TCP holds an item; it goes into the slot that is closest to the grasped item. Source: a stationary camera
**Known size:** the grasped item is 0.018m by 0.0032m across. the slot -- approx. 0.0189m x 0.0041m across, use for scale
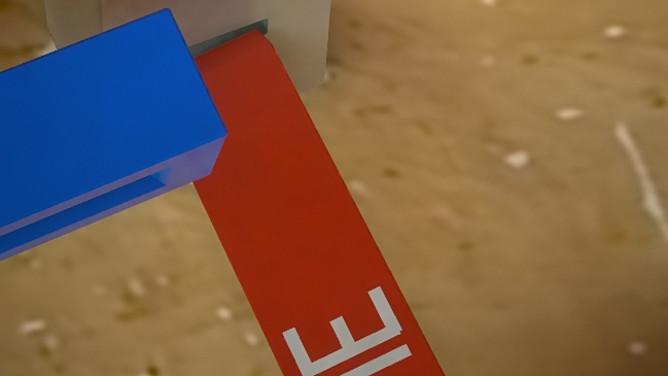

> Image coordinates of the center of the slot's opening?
[205, 48]
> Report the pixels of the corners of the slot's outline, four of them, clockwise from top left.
[142, 63], [268, 17], [267, 33], [142, 79]
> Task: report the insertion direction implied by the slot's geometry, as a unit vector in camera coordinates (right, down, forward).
[-0.42, -0.79, 0.45]
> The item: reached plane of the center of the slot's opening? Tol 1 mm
Yes
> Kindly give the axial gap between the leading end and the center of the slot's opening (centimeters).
0.07
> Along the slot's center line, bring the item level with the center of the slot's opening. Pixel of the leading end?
[202, 51]
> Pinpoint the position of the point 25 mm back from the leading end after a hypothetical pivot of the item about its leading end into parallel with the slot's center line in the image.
[277, 201]
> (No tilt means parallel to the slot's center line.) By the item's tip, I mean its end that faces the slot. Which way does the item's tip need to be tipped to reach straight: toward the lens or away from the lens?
Toward the lens, by 7°.
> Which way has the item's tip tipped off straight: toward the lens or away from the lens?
Away from the lens, by 7°.
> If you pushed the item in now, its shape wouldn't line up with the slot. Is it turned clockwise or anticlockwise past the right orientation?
It's turned anticlockwise past it.
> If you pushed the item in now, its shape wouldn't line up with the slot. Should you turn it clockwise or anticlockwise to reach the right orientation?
Turn it clockwise.
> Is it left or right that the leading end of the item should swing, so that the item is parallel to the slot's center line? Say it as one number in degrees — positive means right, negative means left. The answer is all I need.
0
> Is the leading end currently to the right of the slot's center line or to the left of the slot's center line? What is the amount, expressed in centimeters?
0.06 cm left
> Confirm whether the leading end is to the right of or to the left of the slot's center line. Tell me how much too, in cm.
0.06 cm left
